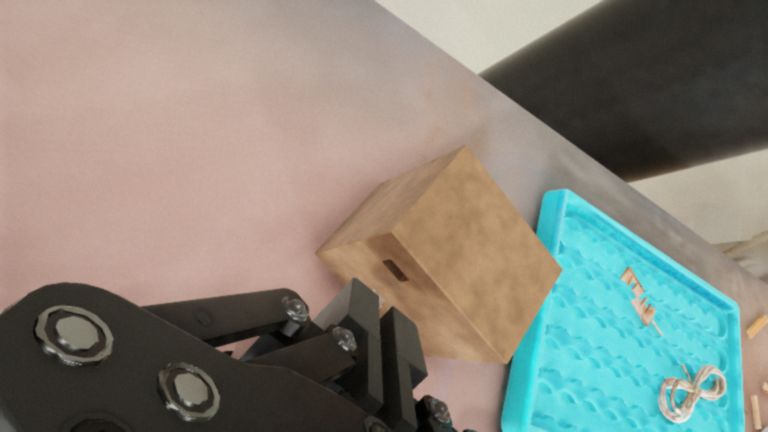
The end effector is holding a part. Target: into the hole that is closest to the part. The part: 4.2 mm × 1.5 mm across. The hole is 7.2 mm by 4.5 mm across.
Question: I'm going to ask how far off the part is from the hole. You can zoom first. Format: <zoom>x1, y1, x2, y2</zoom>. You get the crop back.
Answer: <zoom>350, 220, 450, 320</zoom>
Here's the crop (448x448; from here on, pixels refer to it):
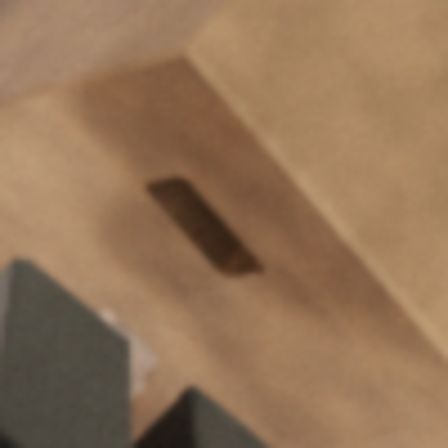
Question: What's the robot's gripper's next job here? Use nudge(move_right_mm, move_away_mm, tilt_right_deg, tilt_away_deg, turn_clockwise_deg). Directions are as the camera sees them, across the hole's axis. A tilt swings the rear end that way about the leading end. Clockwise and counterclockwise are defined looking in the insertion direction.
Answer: nudge(-0.4, 0.0, -6, 0, -2)
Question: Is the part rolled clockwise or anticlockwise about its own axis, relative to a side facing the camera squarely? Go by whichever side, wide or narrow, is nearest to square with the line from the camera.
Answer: clockwise
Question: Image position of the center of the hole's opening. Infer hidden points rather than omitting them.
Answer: (204, 227)
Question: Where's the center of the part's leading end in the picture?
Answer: (128, 333)
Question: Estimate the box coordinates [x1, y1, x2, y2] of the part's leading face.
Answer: [93, 306, 162, 359]
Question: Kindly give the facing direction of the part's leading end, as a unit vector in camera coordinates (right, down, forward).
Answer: [0.50, -0.70, 0.50]
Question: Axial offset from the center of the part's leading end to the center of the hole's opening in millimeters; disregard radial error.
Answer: 7.5 mm
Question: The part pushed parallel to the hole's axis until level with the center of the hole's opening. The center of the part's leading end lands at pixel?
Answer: (210, 232)
